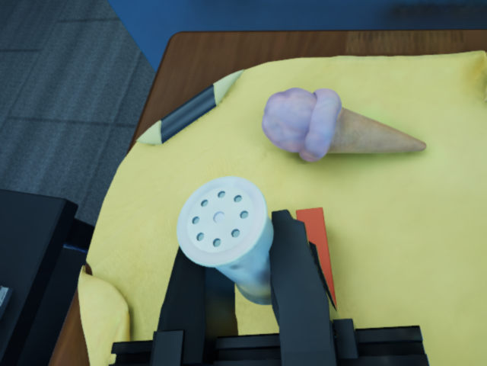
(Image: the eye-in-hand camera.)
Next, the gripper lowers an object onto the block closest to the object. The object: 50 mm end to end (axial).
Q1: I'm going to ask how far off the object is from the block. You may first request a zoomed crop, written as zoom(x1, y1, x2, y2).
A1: zoom(170, 76, 460, 366)
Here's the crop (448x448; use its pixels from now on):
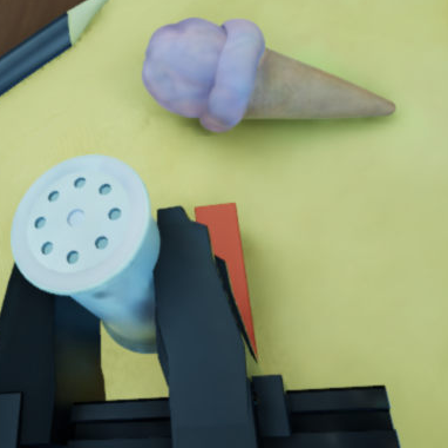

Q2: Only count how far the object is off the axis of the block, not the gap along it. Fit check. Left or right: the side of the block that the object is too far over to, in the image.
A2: Left

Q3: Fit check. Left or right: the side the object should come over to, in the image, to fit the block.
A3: Right

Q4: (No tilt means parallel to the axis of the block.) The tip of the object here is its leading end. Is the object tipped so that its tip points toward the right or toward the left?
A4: Its tip points toward the right.

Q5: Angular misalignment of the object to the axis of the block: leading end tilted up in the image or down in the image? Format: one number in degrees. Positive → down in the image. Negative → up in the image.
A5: 8.6

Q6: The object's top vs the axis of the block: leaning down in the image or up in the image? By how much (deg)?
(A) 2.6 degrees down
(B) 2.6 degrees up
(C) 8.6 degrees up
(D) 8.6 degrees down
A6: C

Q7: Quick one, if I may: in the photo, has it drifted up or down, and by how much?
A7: Up, 11 mm
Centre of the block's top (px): [232, 345]
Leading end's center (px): [151, 296]
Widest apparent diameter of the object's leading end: 113 px
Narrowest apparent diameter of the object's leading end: 104 px
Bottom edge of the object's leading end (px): [150, 354]
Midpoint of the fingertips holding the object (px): [123, 235]
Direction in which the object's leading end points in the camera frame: [0.35, 0.50, 0.79]
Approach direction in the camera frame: [0.23, 0.38, 0.90]
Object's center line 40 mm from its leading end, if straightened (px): [118, 264]
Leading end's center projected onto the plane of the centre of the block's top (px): [163, 309]
